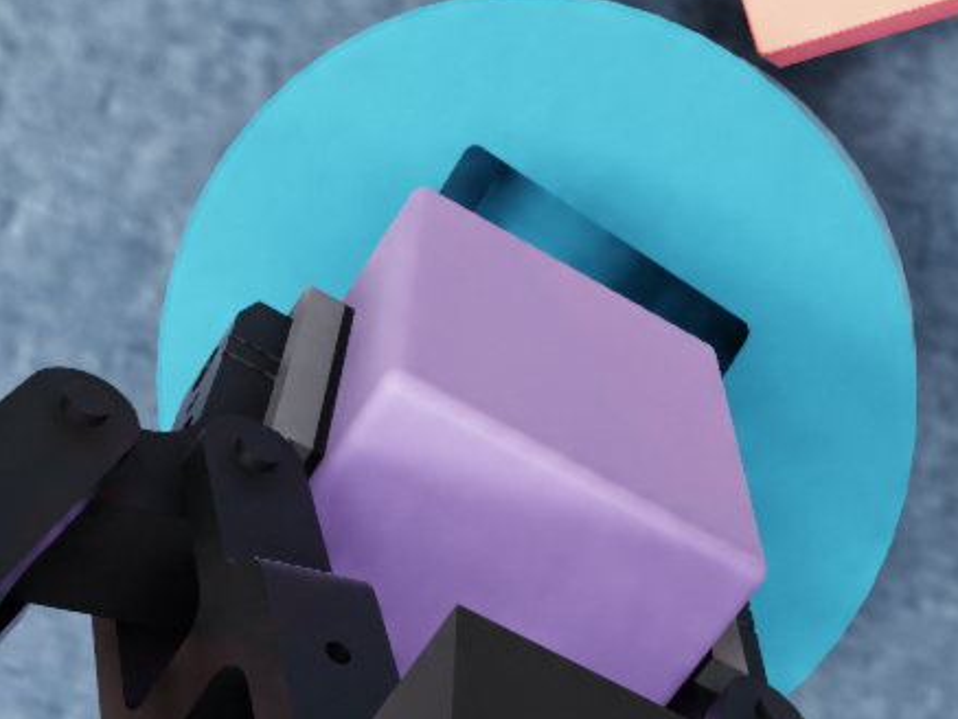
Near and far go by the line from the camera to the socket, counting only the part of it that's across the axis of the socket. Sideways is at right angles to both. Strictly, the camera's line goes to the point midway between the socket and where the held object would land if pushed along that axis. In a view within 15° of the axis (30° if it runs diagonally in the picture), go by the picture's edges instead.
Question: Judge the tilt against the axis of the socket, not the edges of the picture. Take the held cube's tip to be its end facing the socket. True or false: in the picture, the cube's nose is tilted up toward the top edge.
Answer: True
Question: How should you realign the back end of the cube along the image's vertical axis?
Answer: Tilt it up
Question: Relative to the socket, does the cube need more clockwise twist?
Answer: No.
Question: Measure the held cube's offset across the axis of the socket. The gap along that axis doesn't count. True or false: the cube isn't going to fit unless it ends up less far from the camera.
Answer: False
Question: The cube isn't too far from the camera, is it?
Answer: No, it isn't.
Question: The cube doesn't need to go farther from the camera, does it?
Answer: Yes, it does.
